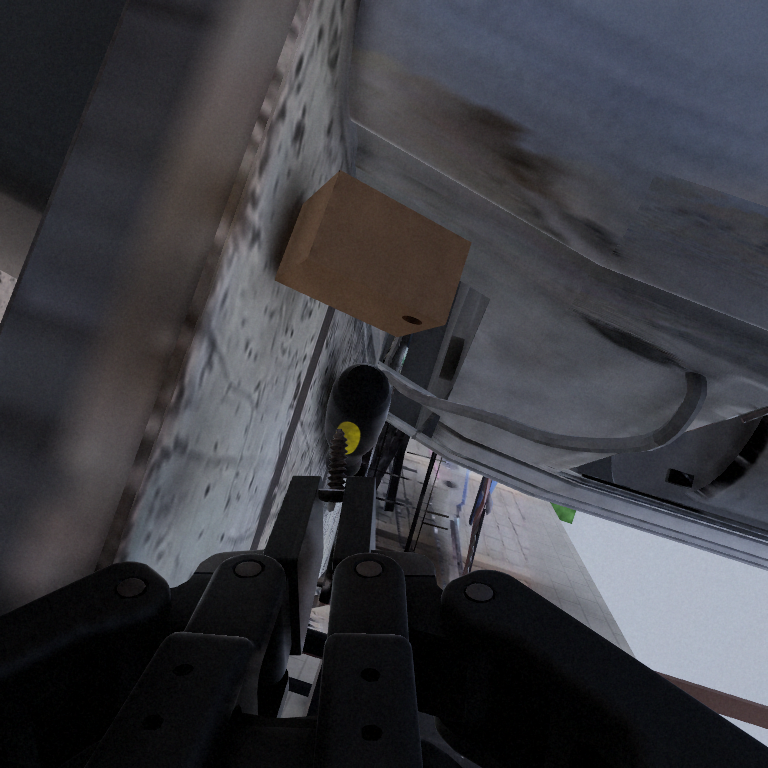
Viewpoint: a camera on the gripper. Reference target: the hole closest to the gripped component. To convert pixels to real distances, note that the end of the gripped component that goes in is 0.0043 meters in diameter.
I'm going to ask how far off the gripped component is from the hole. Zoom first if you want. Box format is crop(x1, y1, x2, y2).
crop(170, 260, 490, 580)
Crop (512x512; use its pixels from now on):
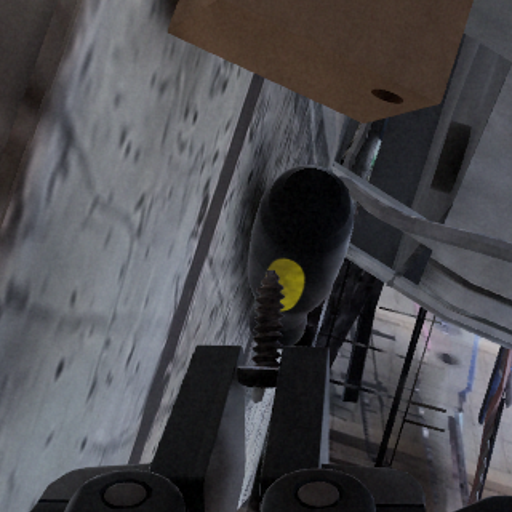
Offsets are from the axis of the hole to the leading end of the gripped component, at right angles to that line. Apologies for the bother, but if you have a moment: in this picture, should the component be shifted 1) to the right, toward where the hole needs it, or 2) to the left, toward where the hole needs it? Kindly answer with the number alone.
1
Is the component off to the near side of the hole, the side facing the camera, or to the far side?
near
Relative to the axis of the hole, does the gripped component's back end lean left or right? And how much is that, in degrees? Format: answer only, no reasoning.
Right, 15.2°
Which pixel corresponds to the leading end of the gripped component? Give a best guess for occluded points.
(271, 270)
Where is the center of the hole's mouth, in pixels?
(387, 96)
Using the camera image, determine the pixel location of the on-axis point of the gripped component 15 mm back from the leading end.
(264, 374)
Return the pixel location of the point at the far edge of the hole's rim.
(385, 101)
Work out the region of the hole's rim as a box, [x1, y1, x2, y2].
[371, 89, 403, 103]
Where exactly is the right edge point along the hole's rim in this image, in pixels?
(403, 101)
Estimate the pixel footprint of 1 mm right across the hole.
6.5
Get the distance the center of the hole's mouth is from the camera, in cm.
16.8 cm
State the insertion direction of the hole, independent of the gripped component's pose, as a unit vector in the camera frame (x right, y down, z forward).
[0.31, -0.93, 0.20]
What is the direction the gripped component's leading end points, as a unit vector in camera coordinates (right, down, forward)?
[0.05, -0.98, 0.18]
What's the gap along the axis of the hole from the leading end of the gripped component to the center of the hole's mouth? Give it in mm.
31.3 mm
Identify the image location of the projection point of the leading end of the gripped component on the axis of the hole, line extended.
(323, 289)
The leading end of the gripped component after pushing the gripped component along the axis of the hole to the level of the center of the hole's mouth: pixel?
(337, 74)
